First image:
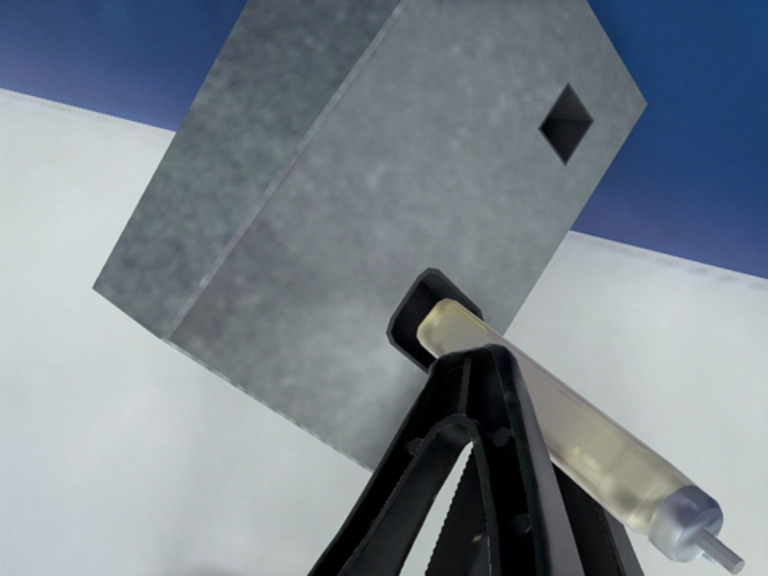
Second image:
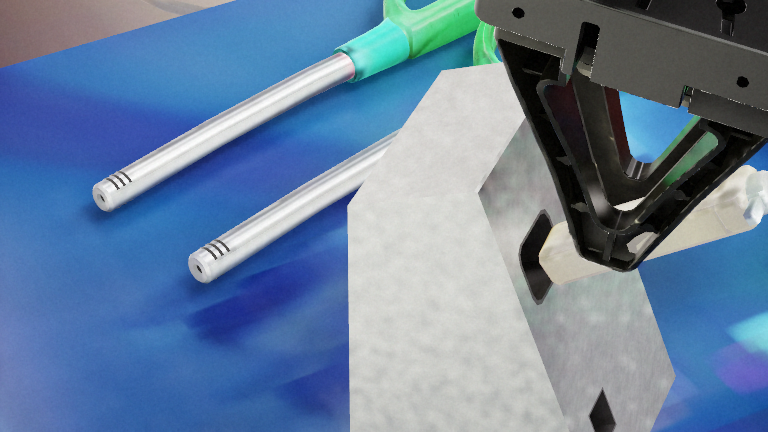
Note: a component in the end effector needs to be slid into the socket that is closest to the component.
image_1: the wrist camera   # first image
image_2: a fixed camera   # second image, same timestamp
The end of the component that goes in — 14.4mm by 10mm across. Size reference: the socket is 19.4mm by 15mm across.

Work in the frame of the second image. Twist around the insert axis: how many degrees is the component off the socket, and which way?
3.5°, counterclockwise
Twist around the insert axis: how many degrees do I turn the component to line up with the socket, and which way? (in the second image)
3.5°, clockwise
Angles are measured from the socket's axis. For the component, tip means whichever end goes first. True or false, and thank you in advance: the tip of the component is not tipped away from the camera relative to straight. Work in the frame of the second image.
False
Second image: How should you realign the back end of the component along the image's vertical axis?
Tilt it down
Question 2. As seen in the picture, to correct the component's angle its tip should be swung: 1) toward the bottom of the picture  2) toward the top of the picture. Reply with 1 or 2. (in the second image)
2
